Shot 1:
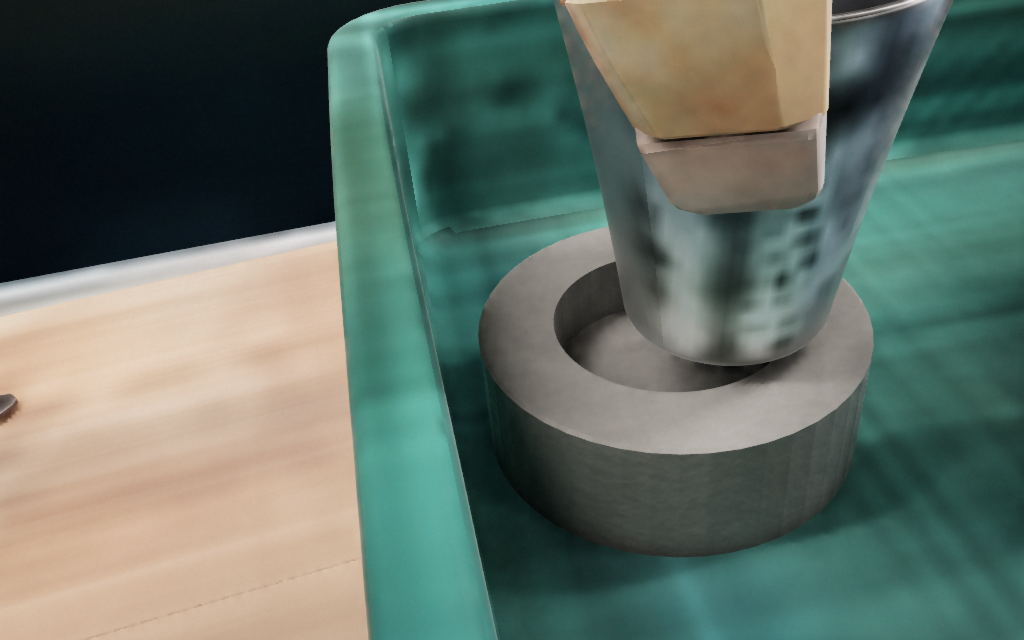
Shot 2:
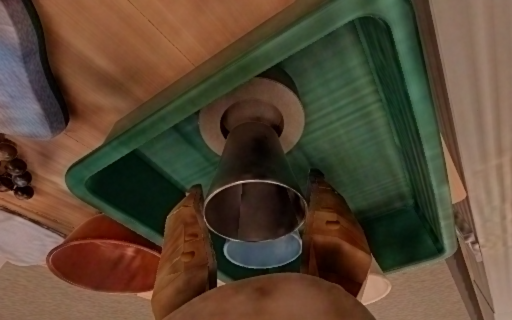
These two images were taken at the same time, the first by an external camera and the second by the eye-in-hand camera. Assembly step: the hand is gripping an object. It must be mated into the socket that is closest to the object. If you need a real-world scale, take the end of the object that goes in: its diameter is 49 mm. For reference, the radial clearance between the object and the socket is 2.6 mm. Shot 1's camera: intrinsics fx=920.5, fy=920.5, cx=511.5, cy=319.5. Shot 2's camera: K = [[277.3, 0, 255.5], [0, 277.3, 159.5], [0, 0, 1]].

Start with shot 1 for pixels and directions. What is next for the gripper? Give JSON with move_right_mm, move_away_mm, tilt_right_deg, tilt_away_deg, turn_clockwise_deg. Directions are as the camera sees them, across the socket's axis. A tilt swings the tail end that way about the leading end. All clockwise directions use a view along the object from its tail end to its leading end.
{"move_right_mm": -12.2, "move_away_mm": 2.2, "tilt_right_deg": 0, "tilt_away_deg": 1, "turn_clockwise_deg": 0}
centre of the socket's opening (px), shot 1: [669, 316]
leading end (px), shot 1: [723, 307]
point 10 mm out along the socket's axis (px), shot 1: [670, 280]
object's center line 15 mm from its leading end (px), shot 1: [727, 251]
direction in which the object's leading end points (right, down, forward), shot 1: [0.08, 0.80, 0.60]
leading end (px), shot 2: [252, 141]
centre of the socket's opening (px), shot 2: [252, 126]
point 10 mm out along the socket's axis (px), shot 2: [252, 133]
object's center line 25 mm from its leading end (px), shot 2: [253, 161]
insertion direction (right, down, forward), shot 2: [-0.04, -0.69, 0.72]
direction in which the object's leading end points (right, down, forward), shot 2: [-0.03, -0.69, 0.72]
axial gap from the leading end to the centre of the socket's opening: 4.6 mm
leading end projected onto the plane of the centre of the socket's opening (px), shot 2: [252, 137]
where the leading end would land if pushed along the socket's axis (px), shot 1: [722, 323]
